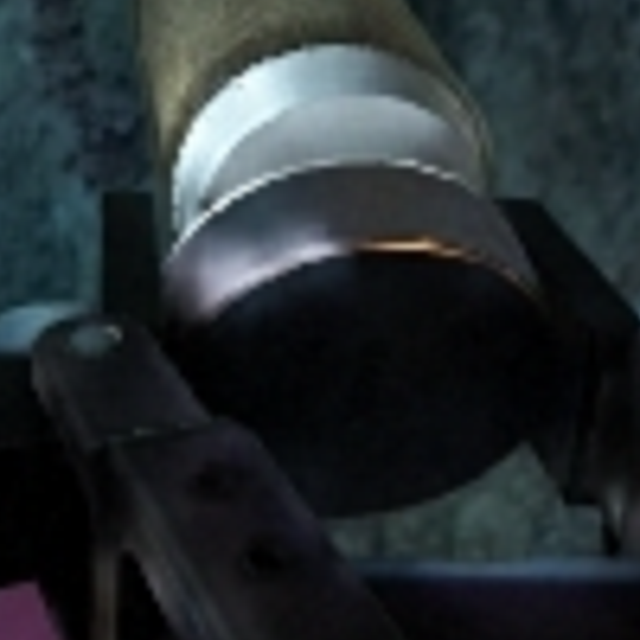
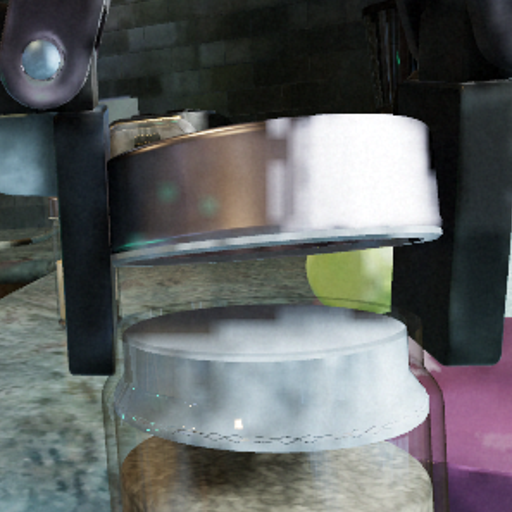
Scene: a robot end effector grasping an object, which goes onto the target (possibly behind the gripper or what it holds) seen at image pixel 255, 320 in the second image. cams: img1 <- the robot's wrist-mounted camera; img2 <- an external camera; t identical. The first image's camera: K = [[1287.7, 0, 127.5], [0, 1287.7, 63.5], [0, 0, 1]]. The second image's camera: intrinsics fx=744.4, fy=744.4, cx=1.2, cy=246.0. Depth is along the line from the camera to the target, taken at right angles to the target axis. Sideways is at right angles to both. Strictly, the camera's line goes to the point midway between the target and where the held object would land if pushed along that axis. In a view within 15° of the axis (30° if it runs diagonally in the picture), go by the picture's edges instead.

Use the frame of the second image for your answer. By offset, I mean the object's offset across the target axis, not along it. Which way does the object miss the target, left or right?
right
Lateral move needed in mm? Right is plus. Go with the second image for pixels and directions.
-1 mm
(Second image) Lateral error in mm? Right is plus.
1 mm
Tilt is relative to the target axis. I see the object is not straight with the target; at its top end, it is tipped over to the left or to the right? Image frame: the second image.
It is tipped to the left.
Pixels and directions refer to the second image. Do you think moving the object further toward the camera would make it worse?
No
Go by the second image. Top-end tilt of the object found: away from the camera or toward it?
The top end is tilted 9.3° away from the camera.
